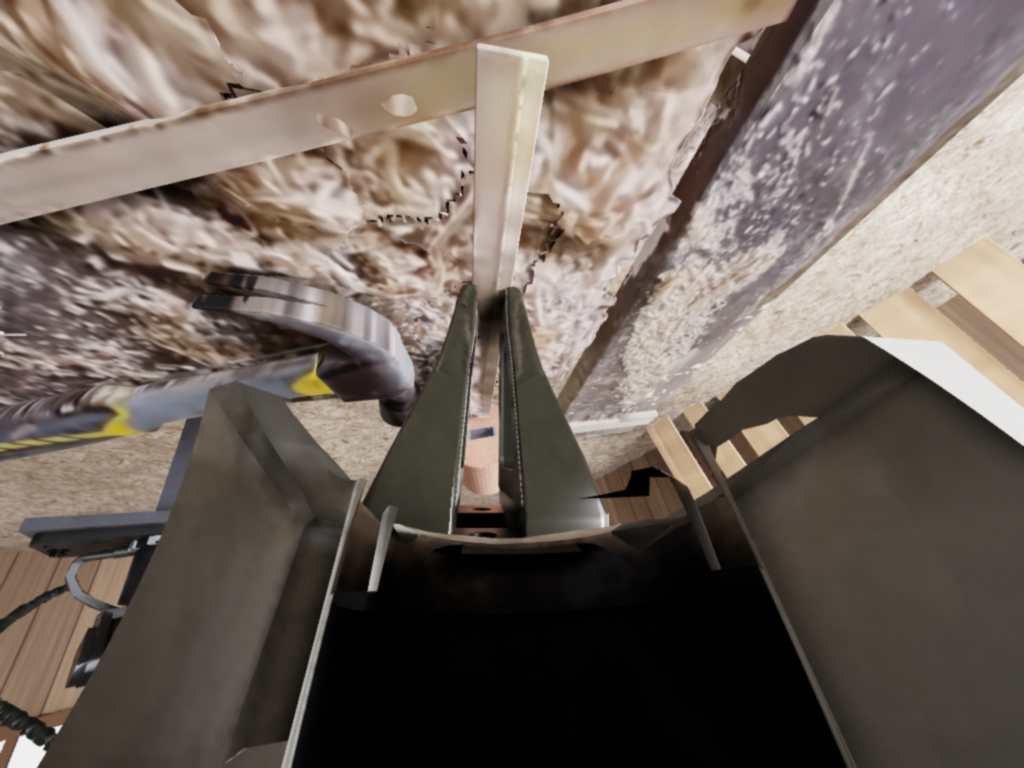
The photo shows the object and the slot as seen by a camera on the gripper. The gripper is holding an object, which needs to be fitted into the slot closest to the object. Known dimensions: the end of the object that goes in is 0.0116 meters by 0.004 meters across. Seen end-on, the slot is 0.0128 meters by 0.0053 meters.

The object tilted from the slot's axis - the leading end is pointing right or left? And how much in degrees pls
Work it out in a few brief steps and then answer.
Leading end at [479, 415]
50 mm back along its center line: [485, 355]
If it were straight, that would be at [473, 360]
The difference has a component of 12.5 px right
At about 2.4 px/mm, that's 12.5 / 2.4 = 5.2 mm
Its back end leans asin(5.2 / 50) = 6° that way, so its leading end points left
Answer: Left, 6 degrees

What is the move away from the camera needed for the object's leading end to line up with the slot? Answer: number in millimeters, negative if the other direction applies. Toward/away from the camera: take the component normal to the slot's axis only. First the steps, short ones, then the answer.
Leading end at [479, 415], slot at [481, 433]
Gap along the axis ≈ 2.3 mm
Pushed straight in, it lands at [480, 416]
Its miss has a component of 16.3 px away from the camera
Scale that way ≈ 1.69 px/mm
Offset = 16.3 / 1.69 = 9.6 mm
Answer: -9.6

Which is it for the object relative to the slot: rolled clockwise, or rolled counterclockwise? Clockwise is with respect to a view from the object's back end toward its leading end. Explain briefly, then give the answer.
Across its leading end, its midline runs from [470, 414] to [489, 415]
Matched to the slot, that would run from [470, 416] to [489, 413]
So it's rolled about 12° clockwise
Answer: Clockwise

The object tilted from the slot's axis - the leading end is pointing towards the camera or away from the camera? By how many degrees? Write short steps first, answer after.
If it were straight, the object would be seen about 27° from end-on
It's seen about 30° from end-on
Its back end leans 30 - 27 = 3° away from the camera, so its leading end points towards the camera
Answer: Towards, 3 degrees

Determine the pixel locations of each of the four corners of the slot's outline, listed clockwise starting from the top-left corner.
[468, 430], [492, 426], [494, 435], [470, 439]

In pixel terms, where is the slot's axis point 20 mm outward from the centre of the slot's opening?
[479, 416]

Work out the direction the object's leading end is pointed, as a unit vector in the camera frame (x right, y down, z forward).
[-0.12, 0.58, 0.81]
